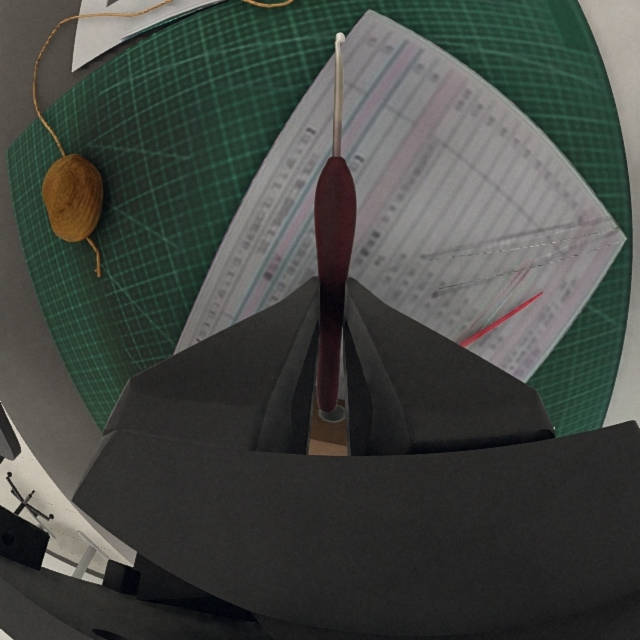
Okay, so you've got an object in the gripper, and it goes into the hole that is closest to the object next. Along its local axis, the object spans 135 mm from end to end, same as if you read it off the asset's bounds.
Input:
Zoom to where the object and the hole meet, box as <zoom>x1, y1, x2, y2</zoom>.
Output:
<zoom>280, 350, 380, 450</zoom>
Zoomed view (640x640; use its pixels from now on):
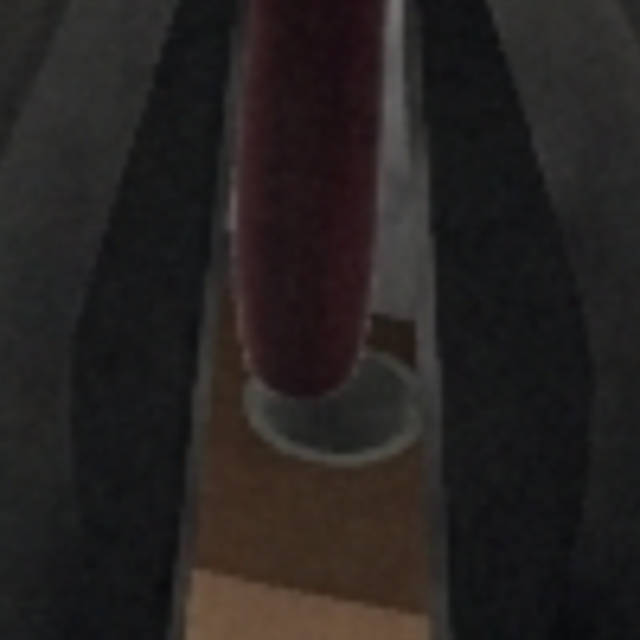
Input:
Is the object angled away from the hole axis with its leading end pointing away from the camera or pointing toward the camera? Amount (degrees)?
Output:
2.3° toward
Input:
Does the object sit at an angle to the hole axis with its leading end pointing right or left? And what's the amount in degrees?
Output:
0.2° left
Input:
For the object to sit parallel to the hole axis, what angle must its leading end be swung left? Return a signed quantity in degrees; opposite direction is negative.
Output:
-0.2
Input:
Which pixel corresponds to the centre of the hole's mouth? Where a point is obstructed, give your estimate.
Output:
(337, 402)
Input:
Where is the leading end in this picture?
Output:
(300, 382)
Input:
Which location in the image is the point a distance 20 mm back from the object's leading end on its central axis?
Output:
(310, 178)
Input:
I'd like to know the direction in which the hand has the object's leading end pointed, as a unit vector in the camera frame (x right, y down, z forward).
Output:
[-0.02, 0.82, 0.57]
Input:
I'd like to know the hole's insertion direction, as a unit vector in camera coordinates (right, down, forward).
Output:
[-0.01, 0.80, 0.61]
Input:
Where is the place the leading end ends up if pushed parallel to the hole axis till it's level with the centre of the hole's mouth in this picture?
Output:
(299, 402)
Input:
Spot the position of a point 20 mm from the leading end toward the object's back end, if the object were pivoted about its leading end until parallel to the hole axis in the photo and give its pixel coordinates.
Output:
(308, 187)
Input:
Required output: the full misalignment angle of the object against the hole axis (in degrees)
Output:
2.3
